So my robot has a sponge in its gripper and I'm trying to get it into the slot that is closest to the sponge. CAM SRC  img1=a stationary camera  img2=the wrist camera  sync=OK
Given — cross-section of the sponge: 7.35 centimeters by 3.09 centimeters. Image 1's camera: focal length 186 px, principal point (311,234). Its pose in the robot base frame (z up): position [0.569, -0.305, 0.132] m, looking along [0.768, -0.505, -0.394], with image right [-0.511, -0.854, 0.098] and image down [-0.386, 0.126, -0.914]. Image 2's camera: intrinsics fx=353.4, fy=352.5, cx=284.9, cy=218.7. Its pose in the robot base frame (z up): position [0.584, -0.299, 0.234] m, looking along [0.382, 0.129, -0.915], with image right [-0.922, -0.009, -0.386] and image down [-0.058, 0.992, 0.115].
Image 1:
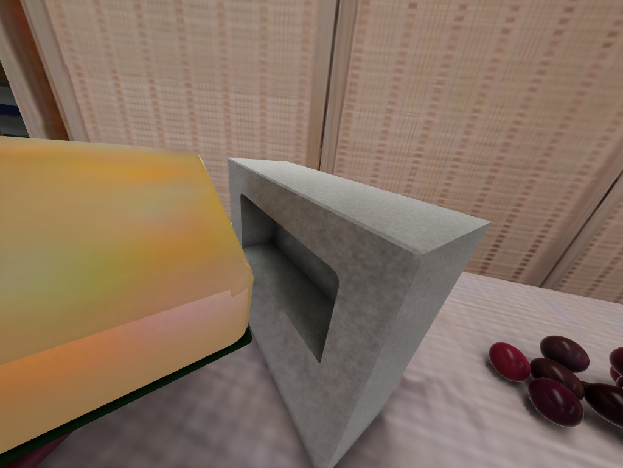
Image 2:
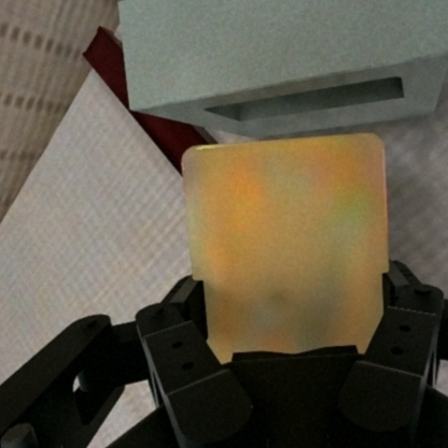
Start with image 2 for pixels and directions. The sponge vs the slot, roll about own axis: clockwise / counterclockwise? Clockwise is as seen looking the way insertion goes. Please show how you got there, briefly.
Across its leading end, its midline runs from (192,149) to (377,135)
Matched to the slot, that would run from (203,151) to (378,132)
So it's rolled about 16° clockwise
Answer: Clockwise

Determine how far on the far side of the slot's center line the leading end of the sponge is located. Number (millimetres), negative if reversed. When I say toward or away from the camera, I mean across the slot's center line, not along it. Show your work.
Image 2: leading end at (282,142), slot at (304,103)
Image 1: leading end at (221,230), slot at (270,256)
Let g be the gap along the axis, d the offset away from image 2's camera, and s the offset to the right in image 2
s ≈ -9.8 mm
In image 2 it looks 14.1 mm out along the axis: 0.98 g + 0.22 d + 0.01 s = 14.1
In image 1 it looks -13.7 mm across the axis (down is positive): 0.59 d + 0.81 s = -13.7
Solving: g = 16.7 mm, d = -9.8 mm
Answer: -9.8

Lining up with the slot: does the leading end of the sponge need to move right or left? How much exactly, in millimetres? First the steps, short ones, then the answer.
Leading end at (282,142), slot at (304,103)
Gap along the axis ≈ 16.7 mm
Pushed straight in, it lands at (279,99)
Its miss has a component of 24.3 px left
Scale that way ≈ 2.49 px/mm
Offset = 24.3 / 2.49 = 9.8 mm
Answer: Right, 9.8 mm
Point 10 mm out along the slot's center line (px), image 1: (246,262)
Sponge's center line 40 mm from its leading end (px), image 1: (47,254)
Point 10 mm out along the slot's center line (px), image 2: (305,127)
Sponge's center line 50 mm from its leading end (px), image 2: (290,266)
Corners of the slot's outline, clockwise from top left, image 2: (200,109), (401,75), (404,97), (240,121)
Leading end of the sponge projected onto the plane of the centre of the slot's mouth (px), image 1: (264,224)

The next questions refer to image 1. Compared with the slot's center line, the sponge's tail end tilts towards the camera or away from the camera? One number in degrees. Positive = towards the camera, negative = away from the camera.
-1
